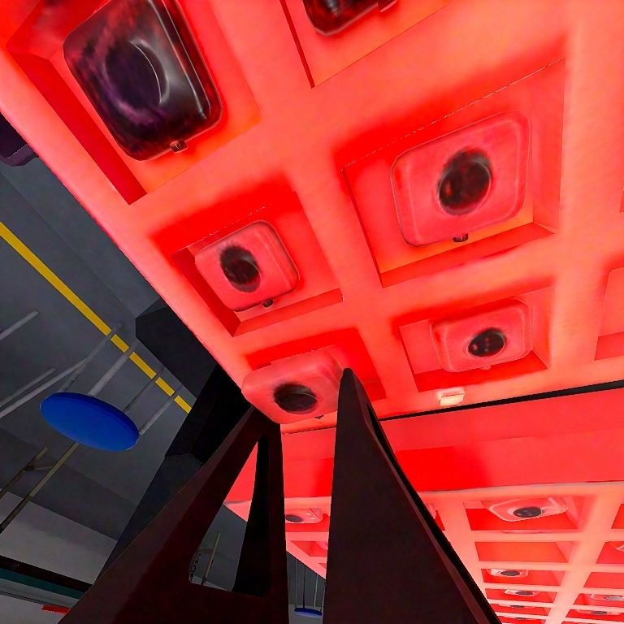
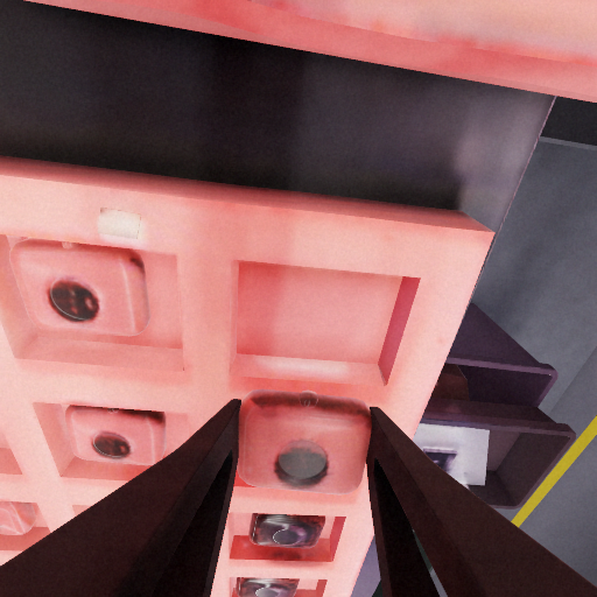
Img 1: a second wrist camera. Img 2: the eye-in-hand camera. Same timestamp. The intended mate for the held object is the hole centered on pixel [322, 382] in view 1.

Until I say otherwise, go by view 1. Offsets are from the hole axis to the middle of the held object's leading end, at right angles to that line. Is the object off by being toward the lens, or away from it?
Toward the lens, 24.5 mm.
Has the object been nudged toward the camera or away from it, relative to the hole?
Toward it
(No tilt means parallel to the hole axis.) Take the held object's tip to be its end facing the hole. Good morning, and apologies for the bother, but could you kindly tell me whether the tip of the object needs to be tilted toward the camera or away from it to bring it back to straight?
Away
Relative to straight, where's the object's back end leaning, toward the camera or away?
It's leaning away from the camera.
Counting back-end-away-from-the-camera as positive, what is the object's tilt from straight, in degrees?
5 degrees
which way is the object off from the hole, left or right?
left
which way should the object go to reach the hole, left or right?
right
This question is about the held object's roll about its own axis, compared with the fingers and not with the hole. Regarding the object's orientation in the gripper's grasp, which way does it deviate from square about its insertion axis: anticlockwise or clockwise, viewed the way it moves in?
Clockwise
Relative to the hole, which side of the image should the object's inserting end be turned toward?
Right
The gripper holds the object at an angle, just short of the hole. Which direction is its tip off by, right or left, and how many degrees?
Left, 7 degrees
